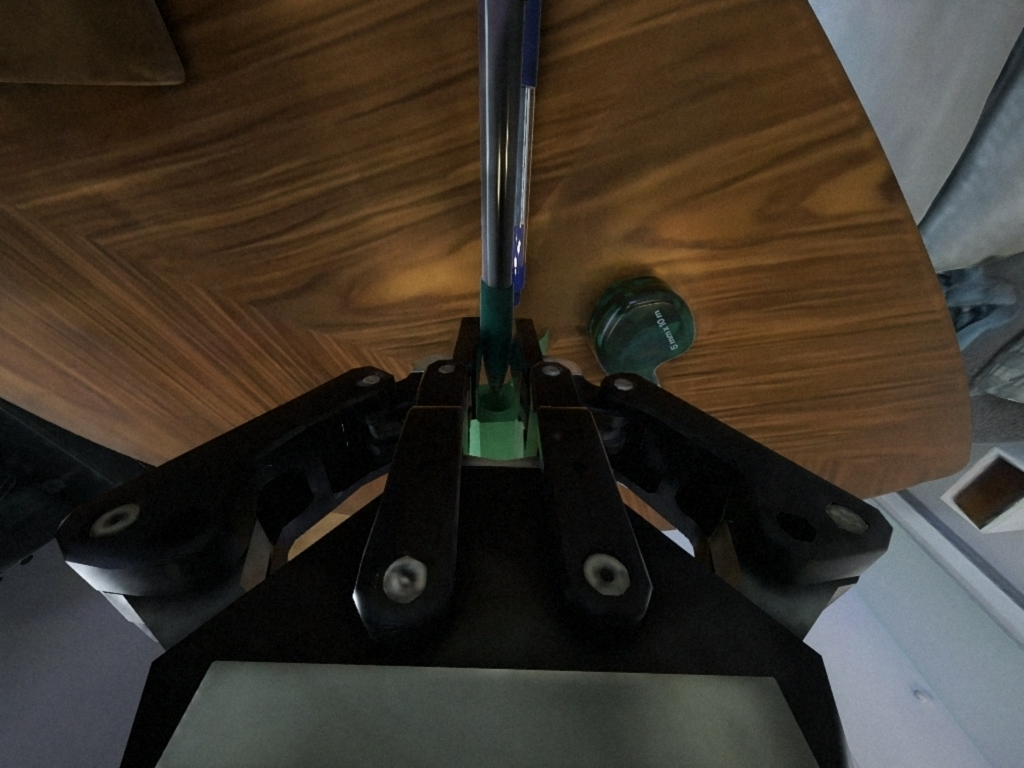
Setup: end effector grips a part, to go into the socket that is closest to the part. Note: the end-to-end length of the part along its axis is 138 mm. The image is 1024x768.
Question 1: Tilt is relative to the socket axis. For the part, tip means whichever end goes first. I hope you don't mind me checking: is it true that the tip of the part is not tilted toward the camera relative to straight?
Yes

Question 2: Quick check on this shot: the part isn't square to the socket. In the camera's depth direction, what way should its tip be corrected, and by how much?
Toward the camera, 7°

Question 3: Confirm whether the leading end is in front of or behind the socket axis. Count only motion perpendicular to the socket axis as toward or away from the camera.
behind

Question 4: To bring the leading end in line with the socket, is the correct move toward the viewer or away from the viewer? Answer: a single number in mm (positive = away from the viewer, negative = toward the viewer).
-5

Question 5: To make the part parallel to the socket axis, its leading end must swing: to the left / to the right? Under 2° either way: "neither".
neither

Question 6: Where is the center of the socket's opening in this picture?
(495, 401)

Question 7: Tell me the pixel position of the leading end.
(495, 391)

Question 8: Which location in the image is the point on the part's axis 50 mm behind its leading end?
(498, 285)

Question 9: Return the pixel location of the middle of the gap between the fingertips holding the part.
(496, 341)

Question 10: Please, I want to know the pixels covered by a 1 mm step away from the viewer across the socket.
1.6

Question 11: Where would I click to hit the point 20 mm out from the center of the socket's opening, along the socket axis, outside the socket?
(495, 362)

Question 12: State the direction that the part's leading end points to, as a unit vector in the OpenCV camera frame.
[-0.05, 0.69, 0.72]

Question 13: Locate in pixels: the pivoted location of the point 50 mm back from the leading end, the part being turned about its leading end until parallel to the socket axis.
(496, 276)

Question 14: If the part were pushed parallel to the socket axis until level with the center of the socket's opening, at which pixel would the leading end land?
(495, 394)
